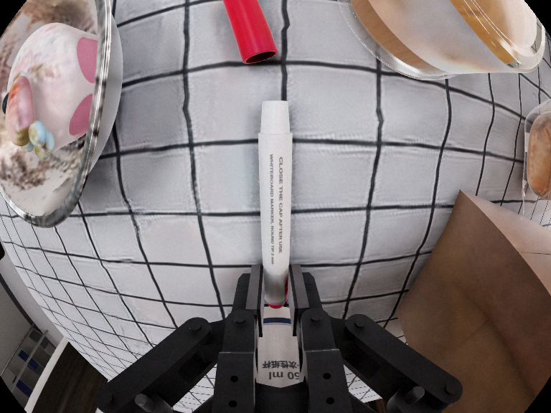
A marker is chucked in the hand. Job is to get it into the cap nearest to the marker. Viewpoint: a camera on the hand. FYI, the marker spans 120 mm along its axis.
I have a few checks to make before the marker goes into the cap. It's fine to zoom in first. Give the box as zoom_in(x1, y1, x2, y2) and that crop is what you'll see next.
zoom_in(210, 20, 380, 190)
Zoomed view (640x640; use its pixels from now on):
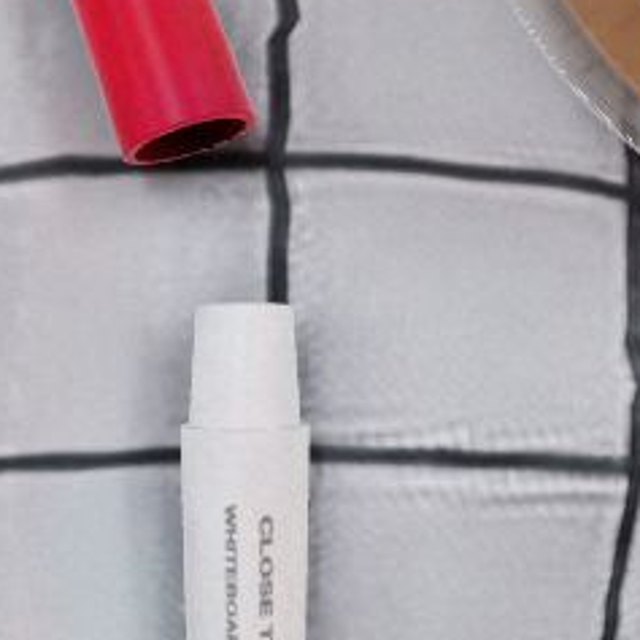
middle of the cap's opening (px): (190, 139)
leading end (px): (244, 305)
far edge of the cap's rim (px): (194, 152)
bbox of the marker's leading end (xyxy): [195, 302, 293, 307]
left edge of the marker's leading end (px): (195, 306)
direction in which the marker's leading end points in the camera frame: [0.00, -0.91, -0.41]
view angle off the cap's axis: 76°
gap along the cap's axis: 21 mm
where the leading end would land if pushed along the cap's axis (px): (189, 139)
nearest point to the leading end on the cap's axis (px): (245, 305)
